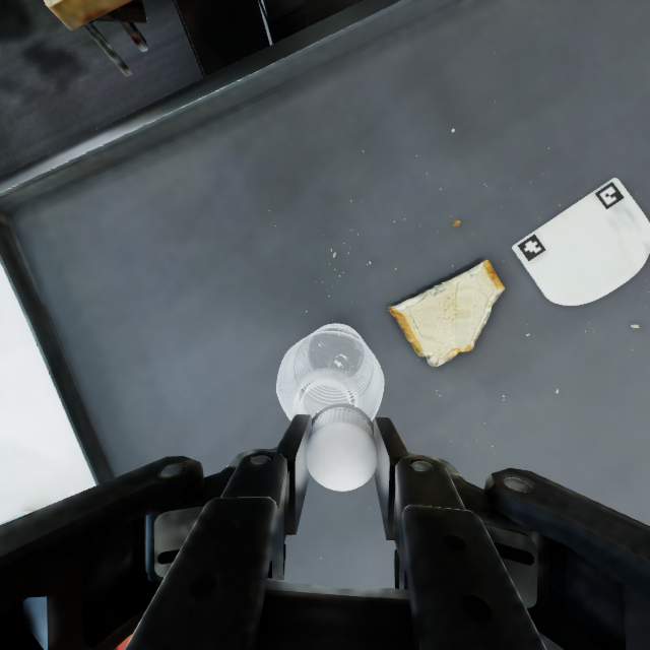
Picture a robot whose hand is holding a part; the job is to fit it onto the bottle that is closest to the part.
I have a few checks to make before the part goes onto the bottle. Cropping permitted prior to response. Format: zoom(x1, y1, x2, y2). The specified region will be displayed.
zoom(260, 340, 400, 480)
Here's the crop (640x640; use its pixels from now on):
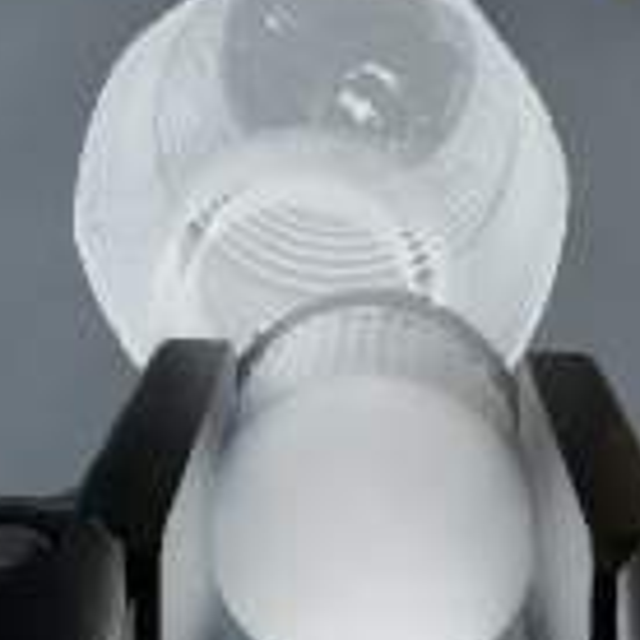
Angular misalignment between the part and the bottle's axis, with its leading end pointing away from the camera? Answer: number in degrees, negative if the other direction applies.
-2
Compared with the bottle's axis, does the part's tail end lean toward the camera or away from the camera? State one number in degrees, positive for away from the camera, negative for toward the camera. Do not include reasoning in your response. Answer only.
2
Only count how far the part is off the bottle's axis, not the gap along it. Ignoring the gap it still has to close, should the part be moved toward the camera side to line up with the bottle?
Yes
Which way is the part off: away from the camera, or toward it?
away
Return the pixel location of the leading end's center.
[371, 437]
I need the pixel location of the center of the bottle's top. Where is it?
[295, 325]
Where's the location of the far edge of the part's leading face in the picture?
[356, 586]
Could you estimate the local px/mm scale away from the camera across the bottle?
10.9
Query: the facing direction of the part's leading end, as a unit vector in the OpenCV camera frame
[0.06, -0.08, 0.99]
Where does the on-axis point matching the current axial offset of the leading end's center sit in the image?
[292, 343]
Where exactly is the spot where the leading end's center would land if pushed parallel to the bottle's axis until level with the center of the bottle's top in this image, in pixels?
[372, 416]
